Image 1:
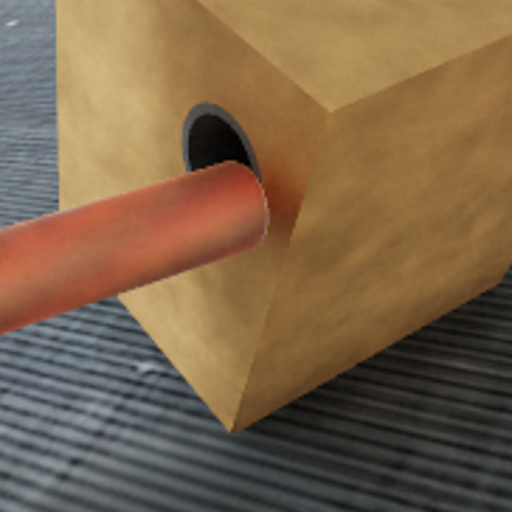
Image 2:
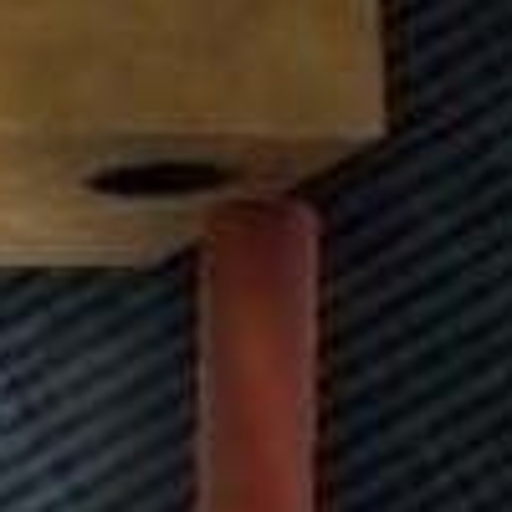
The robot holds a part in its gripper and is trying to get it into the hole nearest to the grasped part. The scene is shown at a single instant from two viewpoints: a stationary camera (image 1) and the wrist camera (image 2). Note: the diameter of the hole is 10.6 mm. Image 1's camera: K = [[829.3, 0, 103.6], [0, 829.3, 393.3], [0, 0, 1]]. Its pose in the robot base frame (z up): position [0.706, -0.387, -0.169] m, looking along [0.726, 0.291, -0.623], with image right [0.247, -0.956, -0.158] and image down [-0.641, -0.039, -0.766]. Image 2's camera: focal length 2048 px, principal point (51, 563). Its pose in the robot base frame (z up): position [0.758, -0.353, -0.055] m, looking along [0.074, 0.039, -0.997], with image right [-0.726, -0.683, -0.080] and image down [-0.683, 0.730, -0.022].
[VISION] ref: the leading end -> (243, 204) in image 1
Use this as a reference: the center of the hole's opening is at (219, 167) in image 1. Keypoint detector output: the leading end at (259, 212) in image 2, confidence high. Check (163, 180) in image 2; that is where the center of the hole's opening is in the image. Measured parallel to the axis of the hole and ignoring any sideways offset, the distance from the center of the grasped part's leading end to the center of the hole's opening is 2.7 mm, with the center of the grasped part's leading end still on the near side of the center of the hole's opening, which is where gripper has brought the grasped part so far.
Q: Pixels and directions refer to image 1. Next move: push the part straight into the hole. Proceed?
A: Not yet. Tilt the part's rear end 6.0° toward the bottom of the picture, pivoting on its leading end. Move the part 4.1 mm toward the top of the picture and 5.6 mm further from the camera. Then guide it straight in.
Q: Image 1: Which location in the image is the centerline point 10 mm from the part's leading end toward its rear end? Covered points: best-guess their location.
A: (148, 234)
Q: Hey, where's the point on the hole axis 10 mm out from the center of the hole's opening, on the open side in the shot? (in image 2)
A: (169, 315)
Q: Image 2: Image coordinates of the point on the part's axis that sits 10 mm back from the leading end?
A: (257, 346)
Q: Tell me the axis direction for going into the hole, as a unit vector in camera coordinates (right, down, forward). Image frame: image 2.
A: [-0.05, -1.00, 0.03]
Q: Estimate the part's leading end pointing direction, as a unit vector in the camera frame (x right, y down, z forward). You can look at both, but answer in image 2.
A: [0.03, -0.99, 0.10]
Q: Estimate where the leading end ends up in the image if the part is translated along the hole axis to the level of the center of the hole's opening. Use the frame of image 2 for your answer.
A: (257, 175)
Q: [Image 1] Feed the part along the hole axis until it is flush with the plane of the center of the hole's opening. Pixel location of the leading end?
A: (265, 194)
